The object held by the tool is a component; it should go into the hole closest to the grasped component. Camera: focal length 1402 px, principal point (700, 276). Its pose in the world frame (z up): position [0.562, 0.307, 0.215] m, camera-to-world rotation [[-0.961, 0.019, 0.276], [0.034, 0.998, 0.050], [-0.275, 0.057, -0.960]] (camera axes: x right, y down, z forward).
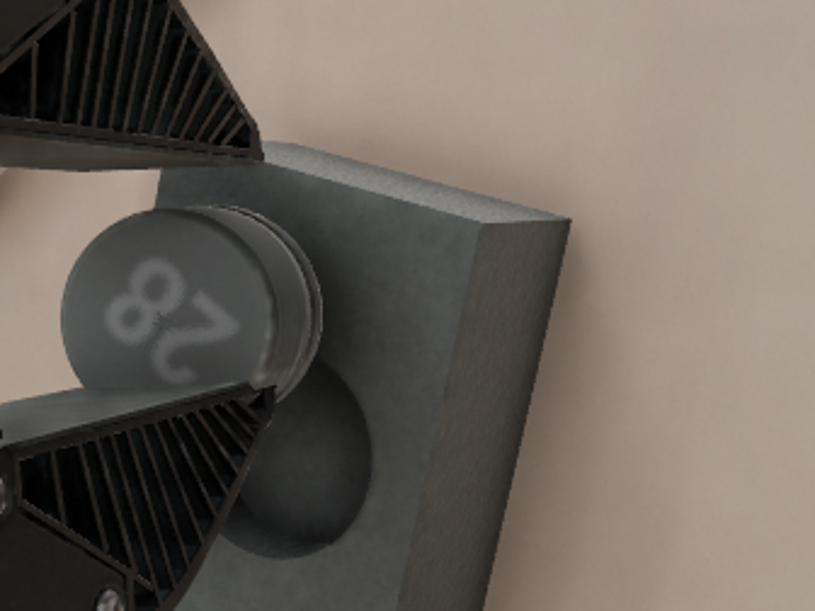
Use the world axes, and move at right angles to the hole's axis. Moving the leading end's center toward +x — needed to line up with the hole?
no

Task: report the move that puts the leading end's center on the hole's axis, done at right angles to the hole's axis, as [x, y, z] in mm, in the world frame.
[-2.3, 21.4, 0.0]

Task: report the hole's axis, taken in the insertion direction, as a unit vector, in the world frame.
[0.00, 0.00, -1.00]

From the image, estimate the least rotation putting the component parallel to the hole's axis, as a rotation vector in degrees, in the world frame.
[-1, 12, 0]

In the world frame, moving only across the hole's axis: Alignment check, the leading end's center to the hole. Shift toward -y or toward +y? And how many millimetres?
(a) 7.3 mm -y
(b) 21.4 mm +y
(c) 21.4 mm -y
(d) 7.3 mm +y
b

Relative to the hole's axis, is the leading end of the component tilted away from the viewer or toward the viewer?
away
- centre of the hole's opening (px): (274, 451)
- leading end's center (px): (218, 312)
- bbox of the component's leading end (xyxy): [114, 205, 324, 419]
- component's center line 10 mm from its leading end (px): (188, 317)
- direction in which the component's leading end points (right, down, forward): [0.07, -0.03, 1.00]
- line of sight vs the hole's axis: 34°
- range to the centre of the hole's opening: 21.9 cm
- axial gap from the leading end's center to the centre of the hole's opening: 8.5 mm
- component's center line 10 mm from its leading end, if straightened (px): (174, 318)
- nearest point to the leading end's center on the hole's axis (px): (240, 462)
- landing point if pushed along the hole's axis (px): (253, 308)
